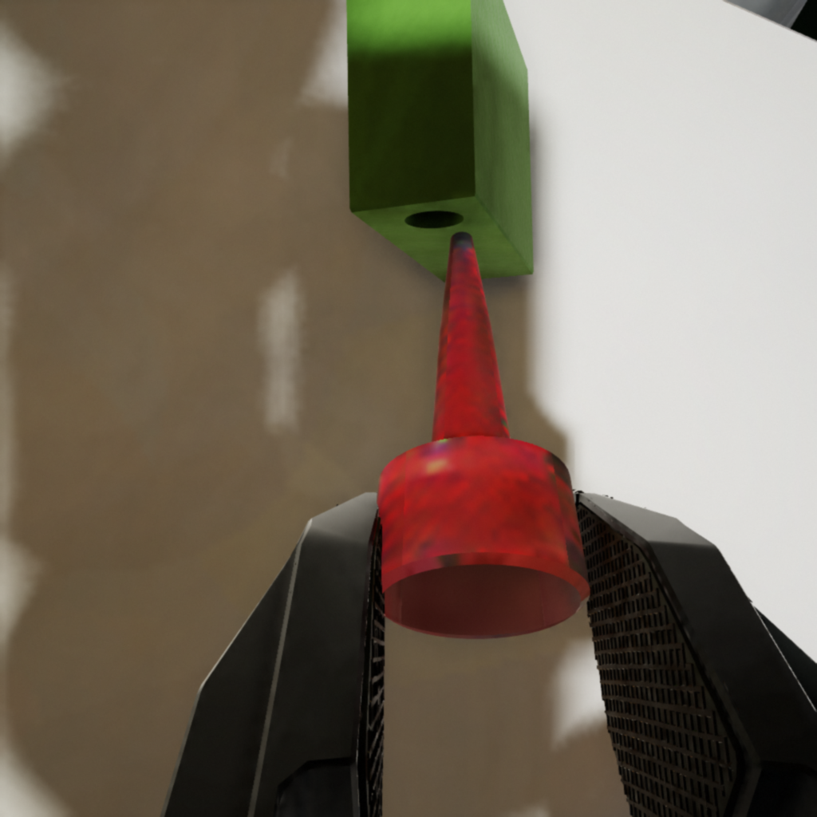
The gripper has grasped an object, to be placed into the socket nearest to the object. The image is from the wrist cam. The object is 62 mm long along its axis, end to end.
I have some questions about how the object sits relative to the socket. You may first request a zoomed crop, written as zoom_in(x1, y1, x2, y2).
zoom_in(350, 200, 590, 440)
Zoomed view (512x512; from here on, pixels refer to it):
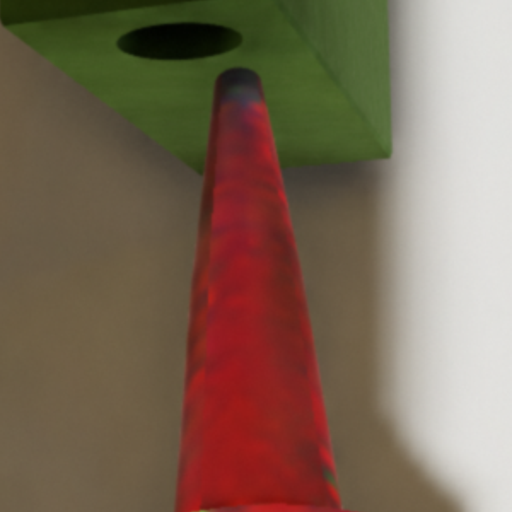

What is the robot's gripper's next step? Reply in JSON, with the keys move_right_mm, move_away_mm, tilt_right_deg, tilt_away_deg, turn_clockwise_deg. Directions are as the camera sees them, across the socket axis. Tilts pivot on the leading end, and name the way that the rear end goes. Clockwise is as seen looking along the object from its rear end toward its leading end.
{"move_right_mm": -4.3, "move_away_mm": -1.8, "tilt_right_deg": -1, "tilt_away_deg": 30, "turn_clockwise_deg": 0}
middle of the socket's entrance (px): (179, 42)
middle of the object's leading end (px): (237, 83)
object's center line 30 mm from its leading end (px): (254, 406)
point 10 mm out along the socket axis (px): (182, 172)
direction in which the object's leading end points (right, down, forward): [0.00, -0.84, 0.54]
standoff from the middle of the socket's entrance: 3 mm
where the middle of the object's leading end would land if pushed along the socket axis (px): (236, 47)
